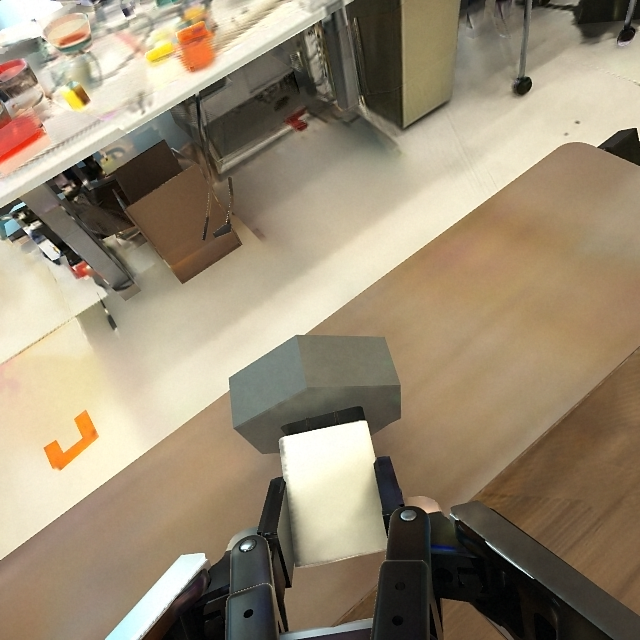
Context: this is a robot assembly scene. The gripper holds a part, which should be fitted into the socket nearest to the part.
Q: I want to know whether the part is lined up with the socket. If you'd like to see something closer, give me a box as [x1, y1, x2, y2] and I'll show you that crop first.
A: [210, 350, 490, 630]
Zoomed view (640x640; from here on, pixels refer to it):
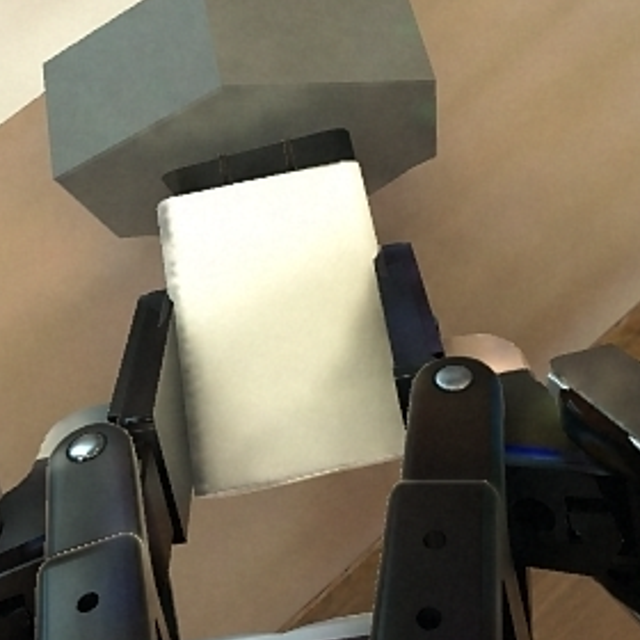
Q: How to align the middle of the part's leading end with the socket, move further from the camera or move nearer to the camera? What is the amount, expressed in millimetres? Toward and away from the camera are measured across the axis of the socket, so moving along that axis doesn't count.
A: 12 mm further
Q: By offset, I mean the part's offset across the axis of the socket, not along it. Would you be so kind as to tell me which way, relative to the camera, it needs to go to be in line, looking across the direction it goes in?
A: Away from the camera
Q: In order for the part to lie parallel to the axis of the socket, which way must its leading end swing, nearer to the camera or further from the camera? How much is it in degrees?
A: 3° further
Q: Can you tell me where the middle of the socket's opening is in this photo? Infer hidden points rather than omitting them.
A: (261, 168)
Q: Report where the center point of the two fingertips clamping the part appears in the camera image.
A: (286, 304)
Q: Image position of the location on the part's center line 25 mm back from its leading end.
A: (279, 280)
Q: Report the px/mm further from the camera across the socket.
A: 1.7
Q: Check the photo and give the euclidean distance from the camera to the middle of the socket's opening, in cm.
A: 20.7 cm
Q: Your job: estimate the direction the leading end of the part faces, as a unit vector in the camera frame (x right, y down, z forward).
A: [-0.18, -0.84, 0.51]
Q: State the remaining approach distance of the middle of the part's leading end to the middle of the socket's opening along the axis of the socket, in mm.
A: 0 mm
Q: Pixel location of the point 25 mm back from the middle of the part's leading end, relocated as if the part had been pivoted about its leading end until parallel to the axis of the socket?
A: (282, 278)
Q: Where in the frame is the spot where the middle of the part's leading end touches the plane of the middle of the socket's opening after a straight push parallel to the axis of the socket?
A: (254, 148)
